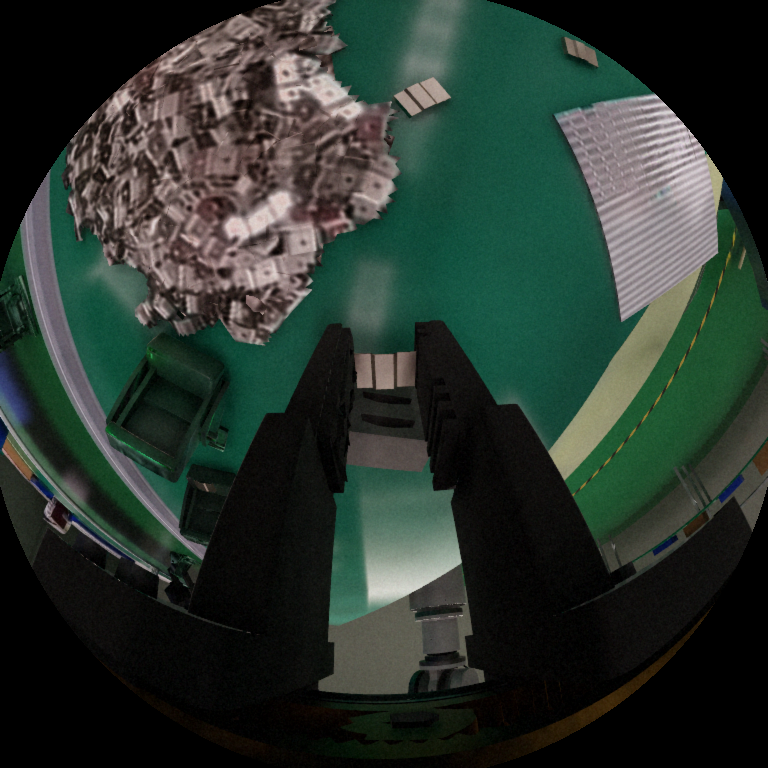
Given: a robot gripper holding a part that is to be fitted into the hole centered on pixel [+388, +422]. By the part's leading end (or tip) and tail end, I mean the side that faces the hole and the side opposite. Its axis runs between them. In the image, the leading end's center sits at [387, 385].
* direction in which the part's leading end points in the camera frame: [0.03, 0.83, 0.55]

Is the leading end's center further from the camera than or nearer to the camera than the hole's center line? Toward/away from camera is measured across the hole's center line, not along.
nearer

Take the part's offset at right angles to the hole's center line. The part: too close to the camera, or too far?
Too close
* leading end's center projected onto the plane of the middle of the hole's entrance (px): [374, 434]

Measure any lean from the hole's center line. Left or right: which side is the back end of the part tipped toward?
Left

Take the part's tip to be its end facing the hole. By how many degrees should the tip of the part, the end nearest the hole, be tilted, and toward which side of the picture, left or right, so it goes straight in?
14° to the left

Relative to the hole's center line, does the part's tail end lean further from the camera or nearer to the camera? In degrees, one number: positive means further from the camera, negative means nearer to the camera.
1
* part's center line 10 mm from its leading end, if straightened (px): [396, 354]
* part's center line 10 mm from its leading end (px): [386, 352]

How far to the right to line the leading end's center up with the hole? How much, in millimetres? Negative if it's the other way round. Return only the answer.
3.3
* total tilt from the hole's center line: 14°
